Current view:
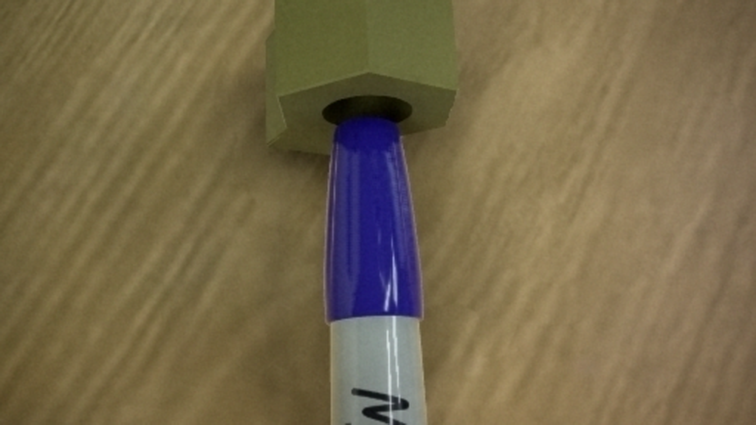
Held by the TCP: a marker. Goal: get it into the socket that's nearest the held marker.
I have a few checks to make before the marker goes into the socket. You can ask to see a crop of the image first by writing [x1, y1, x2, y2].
[170, 5, 590, 425]
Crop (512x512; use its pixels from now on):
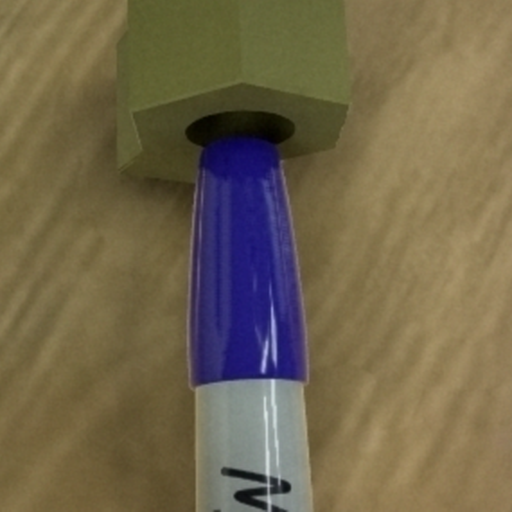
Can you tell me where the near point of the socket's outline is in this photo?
(239, 110)
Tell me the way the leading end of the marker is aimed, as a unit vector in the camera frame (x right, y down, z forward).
[-0.04, -0.96, 0.28]
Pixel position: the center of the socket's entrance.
(240, 131)
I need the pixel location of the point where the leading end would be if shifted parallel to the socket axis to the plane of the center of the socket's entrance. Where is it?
(238, 139)
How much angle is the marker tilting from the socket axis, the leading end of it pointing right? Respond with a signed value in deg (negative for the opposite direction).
0
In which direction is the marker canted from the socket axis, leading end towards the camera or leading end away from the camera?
away
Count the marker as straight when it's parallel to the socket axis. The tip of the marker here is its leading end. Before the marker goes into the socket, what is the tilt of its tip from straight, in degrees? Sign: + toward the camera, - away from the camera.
-3°
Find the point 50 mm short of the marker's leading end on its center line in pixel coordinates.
(250, 418)
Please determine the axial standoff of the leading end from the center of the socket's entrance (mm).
2.8 mm
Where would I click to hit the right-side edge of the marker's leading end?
(280, 151)
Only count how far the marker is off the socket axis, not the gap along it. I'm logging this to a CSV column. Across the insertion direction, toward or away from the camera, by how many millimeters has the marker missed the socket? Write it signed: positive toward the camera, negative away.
-4.2
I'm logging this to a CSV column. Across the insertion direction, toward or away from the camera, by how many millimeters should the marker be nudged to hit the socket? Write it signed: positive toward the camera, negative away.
4.2
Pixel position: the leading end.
(239, 153)
